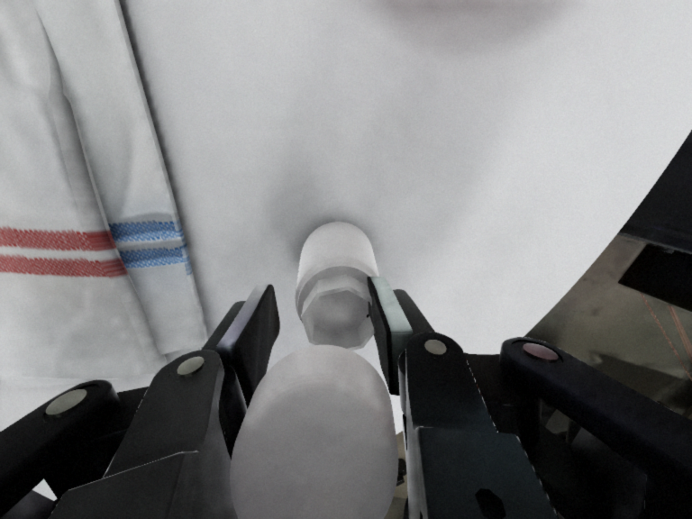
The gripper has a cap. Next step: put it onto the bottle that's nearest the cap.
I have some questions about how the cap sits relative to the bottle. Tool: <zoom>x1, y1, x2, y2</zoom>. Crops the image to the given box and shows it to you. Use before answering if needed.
<zoom>200, 139, 580, 519</zoom>
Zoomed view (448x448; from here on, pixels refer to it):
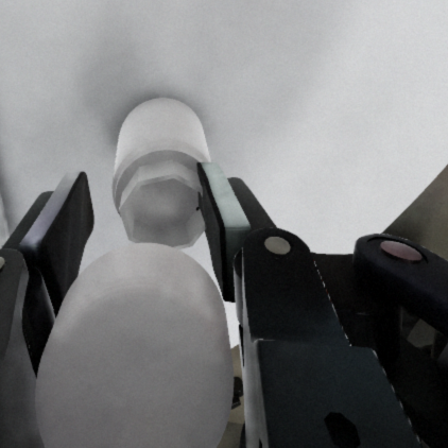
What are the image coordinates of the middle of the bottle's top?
[166, 215]
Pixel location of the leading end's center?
[142, 334]
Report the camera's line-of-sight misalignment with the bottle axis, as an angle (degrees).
34°
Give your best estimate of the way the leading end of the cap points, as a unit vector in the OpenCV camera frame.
[-0.05, 0.08, 1.00]
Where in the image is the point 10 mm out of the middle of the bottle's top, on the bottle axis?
[167, 237]
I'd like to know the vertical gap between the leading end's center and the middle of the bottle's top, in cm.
3.43 cm
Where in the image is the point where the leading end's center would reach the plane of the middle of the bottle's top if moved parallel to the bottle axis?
[145, 224]
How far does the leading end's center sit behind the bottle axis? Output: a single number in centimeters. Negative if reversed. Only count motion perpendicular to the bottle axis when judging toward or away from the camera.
0.29
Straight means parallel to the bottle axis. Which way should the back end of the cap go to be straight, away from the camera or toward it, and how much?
Away from the camera, 24 degrees.
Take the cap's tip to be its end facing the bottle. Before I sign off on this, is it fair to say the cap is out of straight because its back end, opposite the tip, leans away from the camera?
No
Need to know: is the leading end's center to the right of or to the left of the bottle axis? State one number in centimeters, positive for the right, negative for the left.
-0.62
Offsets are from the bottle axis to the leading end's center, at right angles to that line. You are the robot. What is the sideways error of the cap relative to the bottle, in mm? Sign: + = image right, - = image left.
-6.2 mm
